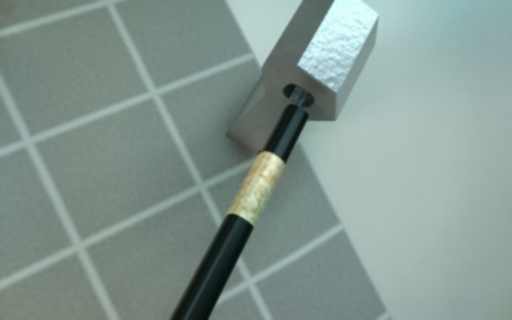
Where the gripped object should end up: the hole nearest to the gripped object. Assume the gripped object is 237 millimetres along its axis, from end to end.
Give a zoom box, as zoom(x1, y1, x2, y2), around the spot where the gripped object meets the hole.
zoom(230, 70, 350, 190)
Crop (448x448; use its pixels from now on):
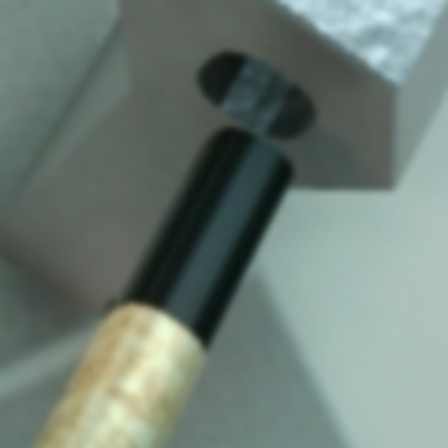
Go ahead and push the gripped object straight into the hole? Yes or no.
No. Tilt the gripped object's rear end 10 degrees farther from the camera, pivoting on its leading end. Shift the gripped object 2 mm left and 2 mm farther from the camera. Then guide it straight in.
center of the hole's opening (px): [256, 96]
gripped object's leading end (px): [249, 158]
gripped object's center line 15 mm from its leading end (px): [174, 301]
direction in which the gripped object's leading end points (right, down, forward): [0.40, -0.74, 0.53]
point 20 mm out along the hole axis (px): [142, 299]
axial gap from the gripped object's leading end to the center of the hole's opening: 6 mm
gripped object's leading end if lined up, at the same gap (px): [223, 155]
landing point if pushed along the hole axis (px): [282, 99]
